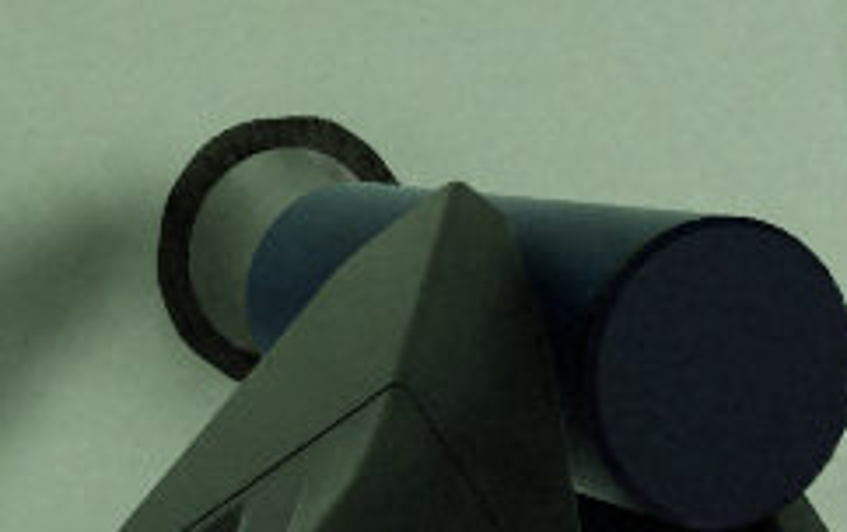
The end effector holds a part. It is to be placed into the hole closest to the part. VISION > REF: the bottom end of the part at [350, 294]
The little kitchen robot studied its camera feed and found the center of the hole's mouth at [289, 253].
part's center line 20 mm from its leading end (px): [474, 320]
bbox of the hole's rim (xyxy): [188, 147, 387, 359]
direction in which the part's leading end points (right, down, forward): [-0.33, -0.04, 0.94]
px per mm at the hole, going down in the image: 12.4
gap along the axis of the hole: 23.4 mm
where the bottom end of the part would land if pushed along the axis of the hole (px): [238, 257]
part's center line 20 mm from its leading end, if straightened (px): [473, 335]
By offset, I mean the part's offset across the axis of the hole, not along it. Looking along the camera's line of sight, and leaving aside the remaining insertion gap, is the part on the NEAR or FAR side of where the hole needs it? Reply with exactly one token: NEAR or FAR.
NEAR
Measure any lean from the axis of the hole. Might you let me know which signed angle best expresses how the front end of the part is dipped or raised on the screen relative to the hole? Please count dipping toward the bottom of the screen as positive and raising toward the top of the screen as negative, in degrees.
+2.6°
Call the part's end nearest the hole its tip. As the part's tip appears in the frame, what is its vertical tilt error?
Tip tilted down
